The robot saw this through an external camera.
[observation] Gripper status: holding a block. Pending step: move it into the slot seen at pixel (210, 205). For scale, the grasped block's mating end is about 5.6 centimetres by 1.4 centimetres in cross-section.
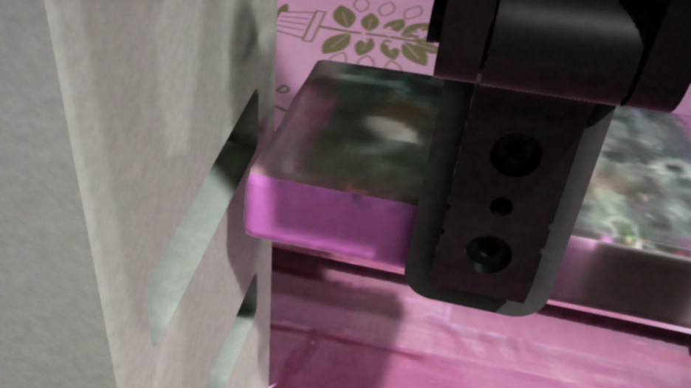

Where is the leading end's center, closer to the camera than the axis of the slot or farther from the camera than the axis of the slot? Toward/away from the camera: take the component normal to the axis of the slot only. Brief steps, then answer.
Leading end at (280, 136), slot at (210, 205)
Gap along the axis ≈ 4.3 mm
Pushed straight in, it lands at (260, 133)
Its miss has a component of 35.1 px farther from the camera
Scale that way ≈ 1.34 px/mm
Offset = 35.1 / 1.34 = 26.2 mm
=> Farther
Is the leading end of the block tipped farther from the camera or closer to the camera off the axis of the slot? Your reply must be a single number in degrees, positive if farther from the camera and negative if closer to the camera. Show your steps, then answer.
If it were straight, the block would be seen about 78° from end-on
It's seen about 79° from end-on
Its tail end leans 79 - 78 = 1° farther from the camera, so its leading end points closer to the camera
=> -1
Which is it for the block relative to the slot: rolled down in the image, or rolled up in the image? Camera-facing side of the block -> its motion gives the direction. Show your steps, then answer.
Across its leading end, its midline runs from (278, 166) to (283, 105)
Matched to the slot, that would run from (279, 163) to (282, 108)
So it's rolled about 9° up in the image
=> Up
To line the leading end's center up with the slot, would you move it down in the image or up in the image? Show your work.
Leading end at (280, 136), slot at (210, 205)
Gap along the axis ≈ 4.3 mm
Pushed straight in, it lands at (260, 133)
Its miss has a component of 79.0 px up in the image
Scale that way ≈ 5.39 px/mm
Offset = 79.0 / 5.39 = 14.7 mm
=> Down
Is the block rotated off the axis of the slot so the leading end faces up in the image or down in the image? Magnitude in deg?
Up, 1°
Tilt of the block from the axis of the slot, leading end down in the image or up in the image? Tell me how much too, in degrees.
Up, 1°
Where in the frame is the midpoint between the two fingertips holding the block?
(485, 186)
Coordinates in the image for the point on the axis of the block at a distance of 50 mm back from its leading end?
(541, 183)
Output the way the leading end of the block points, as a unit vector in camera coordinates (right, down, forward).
[-0.95, -0.21, 0.23]
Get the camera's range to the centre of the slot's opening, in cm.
14.1 cm
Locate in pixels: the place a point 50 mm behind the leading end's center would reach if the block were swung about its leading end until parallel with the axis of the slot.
(542, 181)
